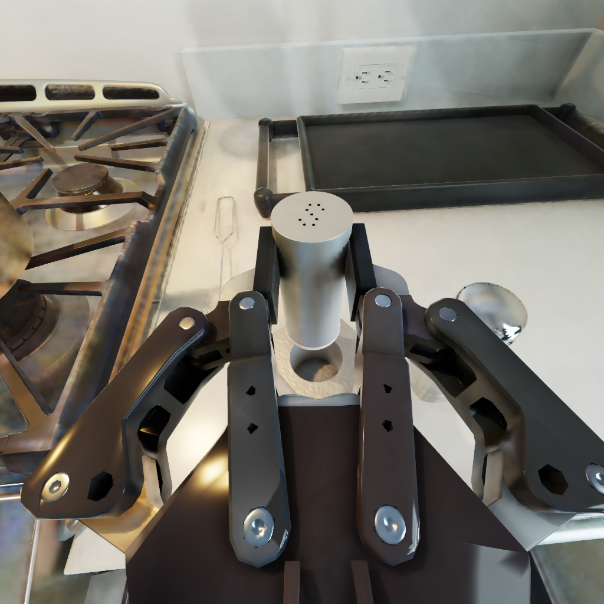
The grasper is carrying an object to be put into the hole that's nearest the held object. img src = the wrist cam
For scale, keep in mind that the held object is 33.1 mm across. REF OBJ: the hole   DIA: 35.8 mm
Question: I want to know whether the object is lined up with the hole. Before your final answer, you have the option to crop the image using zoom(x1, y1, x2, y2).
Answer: zoom(190, 140, 430, 380)
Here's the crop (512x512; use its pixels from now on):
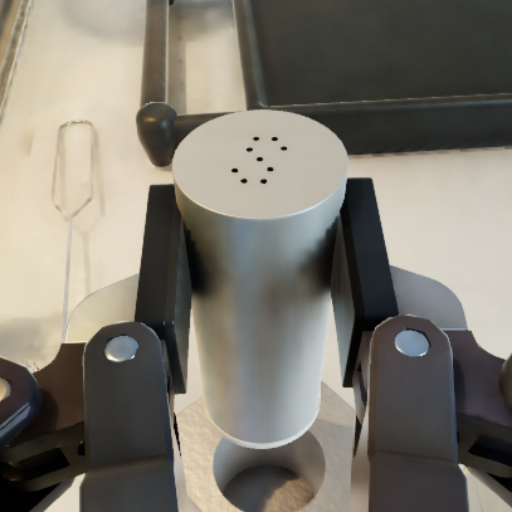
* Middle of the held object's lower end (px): [261, 397]
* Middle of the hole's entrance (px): [269, 463]
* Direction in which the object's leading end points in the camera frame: [0.03, 0.60, 0.80]
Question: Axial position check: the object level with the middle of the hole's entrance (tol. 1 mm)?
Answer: No
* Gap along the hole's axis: 31 mm
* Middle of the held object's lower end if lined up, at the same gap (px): [270, 412]
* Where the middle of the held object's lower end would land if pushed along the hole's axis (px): [260, 449]
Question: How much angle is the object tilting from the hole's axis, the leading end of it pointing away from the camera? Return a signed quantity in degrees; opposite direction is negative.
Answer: 0
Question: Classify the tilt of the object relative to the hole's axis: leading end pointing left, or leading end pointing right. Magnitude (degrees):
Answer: 1 degree right
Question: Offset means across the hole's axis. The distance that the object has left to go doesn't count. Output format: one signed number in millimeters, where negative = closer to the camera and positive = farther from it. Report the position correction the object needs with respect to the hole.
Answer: -5
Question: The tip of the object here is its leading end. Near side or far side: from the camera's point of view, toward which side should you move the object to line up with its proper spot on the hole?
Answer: Near side
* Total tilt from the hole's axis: 1 degree
